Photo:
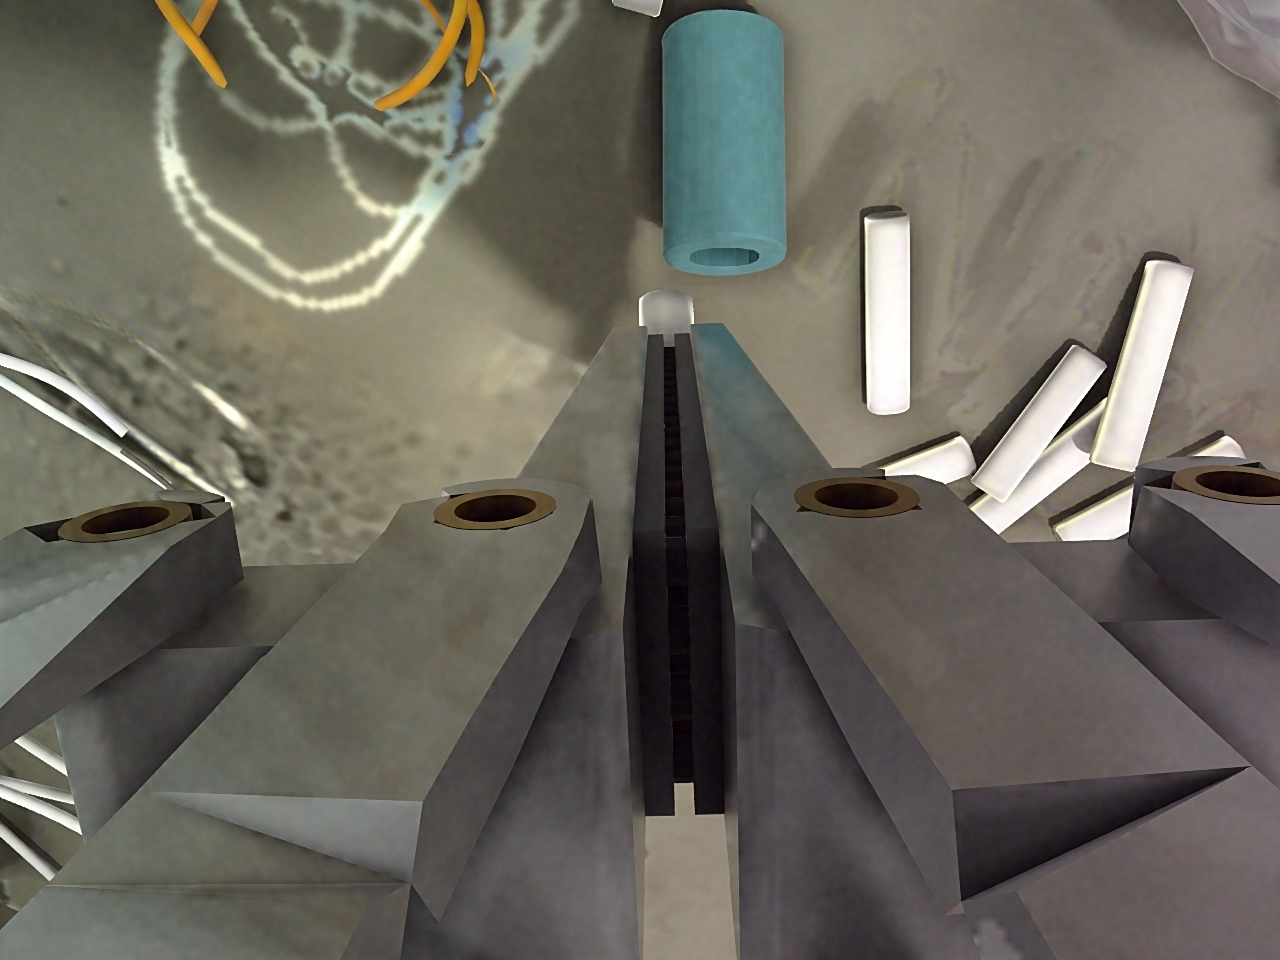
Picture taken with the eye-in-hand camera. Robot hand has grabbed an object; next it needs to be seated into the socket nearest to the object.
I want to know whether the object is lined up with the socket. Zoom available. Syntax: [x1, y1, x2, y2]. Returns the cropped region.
[490, 170, 780, 460]
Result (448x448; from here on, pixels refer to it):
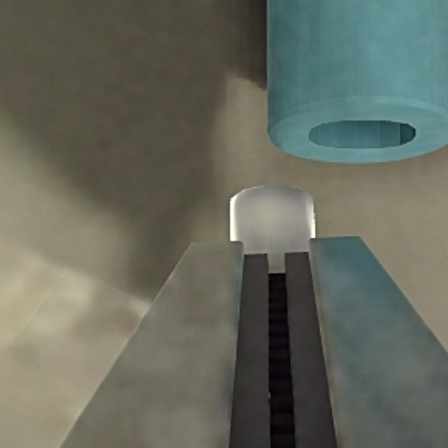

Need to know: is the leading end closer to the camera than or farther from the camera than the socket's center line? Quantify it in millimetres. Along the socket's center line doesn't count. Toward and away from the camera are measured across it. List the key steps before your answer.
Leading end at (271, 200), socket at (362, 134)
Gap along the axis ≈ 7.6 mm
Pushed straight in, it lands at (271, 121)
Its miss has a component of 15.4 px closer to the camera
Scale that way ≈ 3.4 px/mm
Offset = 15.4 / 3.4 = 4.5 mm
=> 4.5 mm closer

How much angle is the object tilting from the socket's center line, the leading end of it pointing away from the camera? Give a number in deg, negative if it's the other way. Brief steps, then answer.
If it were straight, the object would be seen about 74° from end-on
It's seen about 60° from end-on
Its rear end leans 74 - 60 = 14° closer to the camera, so its leading end points farther from the camera
=> 14

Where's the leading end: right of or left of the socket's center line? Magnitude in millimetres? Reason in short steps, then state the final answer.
Leading end at (271, 200), socket at (362, 134)
Gap along the axis ≈ 7.6 mm
Pushed straight in, it lands at (271, 121)
Its miss has a component of 90.9 px left
Scale that way ≈ 10.46 px/mm
Offset = 90.9 / 10.46 = 8.7 mm
=> 8.7 mm left

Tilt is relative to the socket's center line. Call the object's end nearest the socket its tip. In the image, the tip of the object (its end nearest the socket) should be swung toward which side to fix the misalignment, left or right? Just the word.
right

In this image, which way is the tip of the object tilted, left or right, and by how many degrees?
Left, 2 degrees

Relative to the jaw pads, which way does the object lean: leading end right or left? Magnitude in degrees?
0°
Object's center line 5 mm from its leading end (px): (273, 247)
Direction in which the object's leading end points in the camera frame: [-0.03, -0.94, 0.35]
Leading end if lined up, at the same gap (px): (362, 211)
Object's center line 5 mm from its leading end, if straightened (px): (271, 252)
